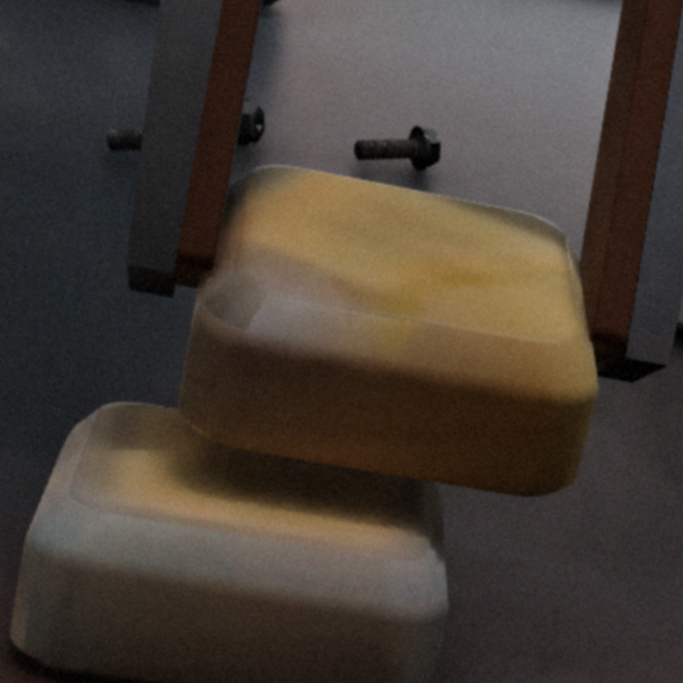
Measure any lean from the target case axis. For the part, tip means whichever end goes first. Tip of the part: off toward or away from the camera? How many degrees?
Away, 9°
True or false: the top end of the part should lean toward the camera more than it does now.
False
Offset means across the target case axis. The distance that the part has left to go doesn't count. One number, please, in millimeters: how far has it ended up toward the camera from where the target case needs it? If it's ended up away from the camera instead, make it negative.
-10 mm
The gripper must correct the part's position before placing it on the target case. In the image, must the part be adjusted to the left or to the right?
To the left
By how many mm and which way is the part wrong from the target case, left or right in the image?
9 mm right
